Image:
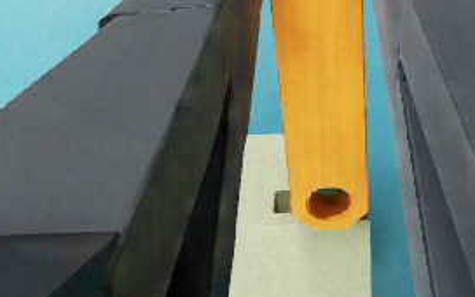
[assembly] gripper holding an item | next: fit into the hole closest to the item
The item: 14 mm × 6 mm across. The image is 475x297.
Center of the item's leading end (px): [331, 217]
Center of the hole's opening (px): [310, 200]
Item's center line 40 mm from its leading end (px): [320, 44]
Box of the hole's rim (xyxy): [272, 187, 346, 213]
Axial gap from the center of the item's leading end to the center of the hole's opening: 2 mm
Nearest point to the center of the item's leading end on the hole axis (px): [309, 191]
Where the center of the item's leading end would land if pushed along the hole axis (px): [331, 226]

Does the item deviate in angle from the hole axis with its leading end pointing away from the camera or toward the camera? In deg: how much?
Away, 7.3°

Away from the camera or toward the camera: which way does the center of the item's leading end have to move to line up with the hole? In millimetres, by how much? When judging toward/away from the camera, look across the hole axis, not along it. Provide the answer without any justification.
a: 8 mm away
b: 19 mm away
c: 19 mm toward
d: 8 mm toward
a

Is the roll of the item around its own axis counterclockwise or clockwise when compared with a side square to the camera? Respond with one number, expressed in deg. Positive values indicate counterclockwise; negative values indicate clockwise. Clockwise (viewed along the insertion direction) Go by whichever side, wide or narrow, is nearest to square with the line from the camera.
-2.8
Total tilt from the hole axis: 7.4°
